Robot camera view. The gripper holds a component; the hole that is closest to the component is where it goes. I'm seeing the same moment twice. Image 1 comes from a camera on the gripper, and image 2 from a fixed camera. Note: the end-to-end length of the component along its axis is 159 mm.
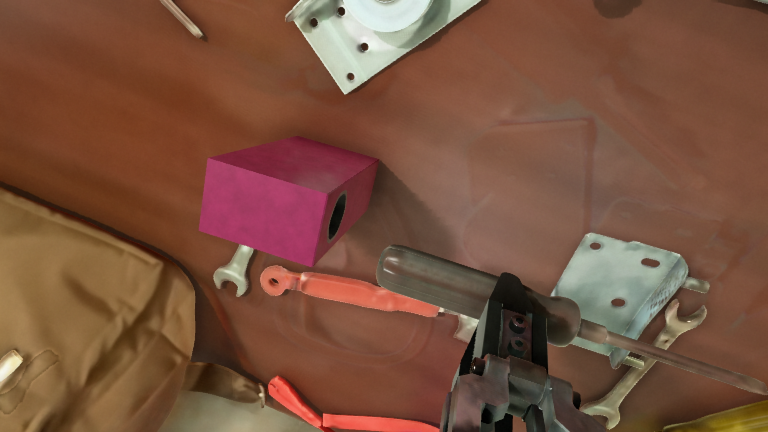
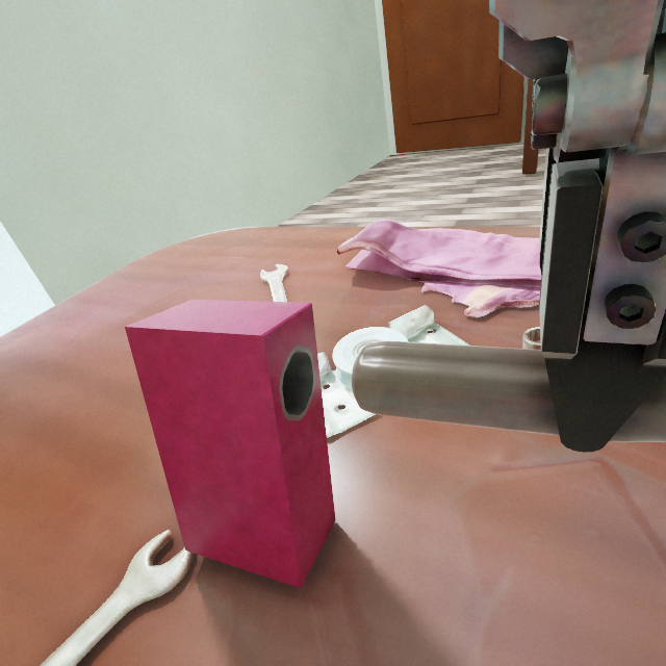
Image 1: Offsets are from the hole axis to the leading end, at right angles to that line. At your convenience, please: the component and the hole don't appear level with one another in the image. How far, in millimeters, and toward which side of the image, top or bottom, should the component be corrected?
Toward the top, 13.9 mm

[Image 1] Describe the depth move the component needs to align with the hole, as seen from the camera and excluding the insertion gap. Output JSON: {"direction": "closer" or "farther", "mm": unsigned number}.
{"direction": "farther", "mm": 5.6}
